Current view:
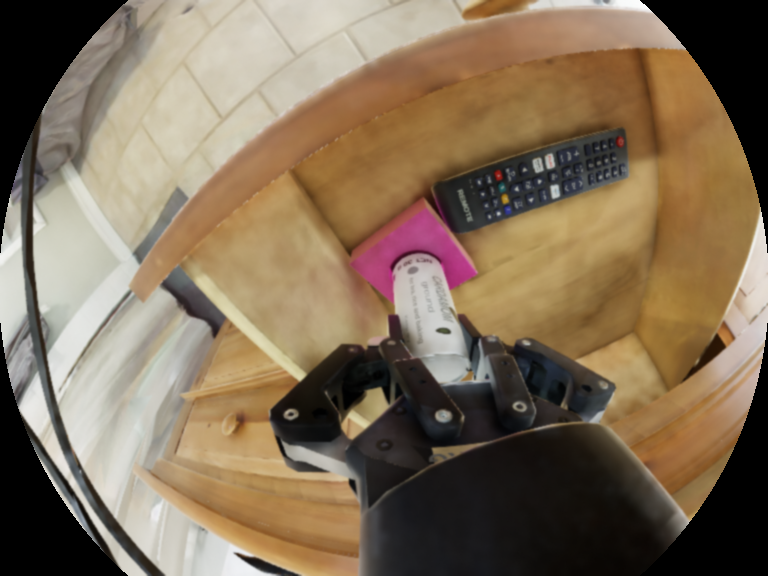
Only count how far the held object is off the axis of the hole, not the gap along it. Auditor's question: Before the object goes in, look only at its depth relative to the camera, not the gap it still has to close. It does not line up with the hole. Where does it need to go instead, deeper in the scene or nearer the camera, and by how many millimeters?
Deeper in the scene, 2.2 mm

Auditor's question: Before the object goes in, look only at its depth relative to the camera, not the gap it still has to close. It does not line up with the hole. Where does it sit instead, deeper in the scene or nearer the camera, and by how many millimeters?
Nearer the camera, 2.2 mm

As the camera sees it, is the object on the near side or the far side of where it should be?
the near side

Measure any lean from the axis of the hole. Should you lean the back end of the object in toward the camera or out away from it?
toward

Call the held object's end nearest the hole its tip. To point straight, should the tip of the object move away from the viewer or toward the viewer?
away

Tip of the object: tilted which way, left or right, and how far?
3° to the left

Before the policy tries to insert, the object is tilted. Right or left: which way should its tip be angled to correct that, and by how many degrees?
Right, 3 degrees

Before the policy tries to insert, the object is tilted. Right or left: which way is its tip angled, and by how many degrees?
Left, 3 degrees
